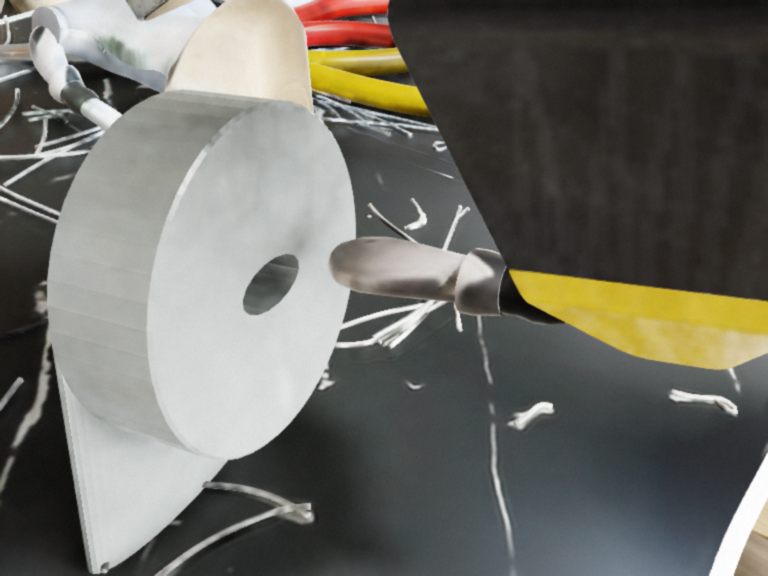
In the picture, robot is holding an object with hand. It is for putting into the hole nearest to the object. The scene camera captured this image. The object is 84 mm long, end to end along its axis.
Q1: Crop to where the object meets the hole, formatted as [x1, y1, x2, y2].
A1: [190, 50, 560, 420]
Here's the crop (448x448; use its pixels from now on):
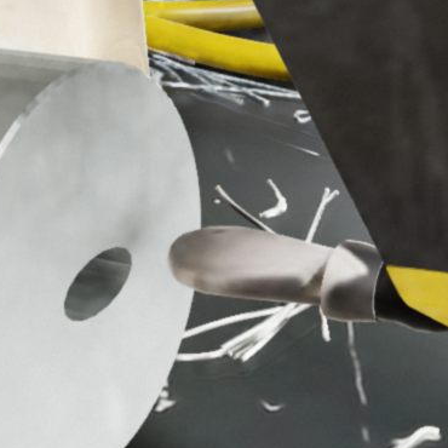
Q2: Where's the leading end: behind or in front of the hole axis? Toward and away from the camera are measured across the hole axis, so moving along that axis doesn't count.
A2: Behind
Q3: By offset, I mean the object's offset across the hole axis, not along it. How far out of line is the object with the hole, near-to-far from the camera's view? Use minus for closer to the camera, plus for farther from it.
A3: +6.6 mm
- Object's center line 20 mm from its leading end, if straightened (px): (291, 274)
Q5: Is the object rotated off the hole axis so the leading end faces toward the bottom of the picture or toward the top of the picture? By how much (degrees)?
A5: Down, 1.1 deg
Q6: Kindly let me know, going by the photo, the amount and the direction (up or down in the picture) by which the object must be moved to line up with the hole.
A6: Down, 7.3 mm
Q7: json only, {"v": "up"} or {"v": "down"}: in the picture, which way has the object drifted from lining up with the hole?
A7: {"v": "up"}
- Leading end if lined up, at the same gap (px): (144, 293)
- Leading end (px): (173, 250)
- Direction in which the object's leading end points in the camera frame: [-0.90, -0.17, 0.41]
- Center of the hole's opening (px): (99, 283)
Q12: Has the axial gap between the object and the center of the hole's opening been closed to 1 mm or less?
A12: No
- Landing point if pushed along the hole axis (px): (130, 242)
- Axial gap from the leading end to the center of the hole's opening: 7.9 mm
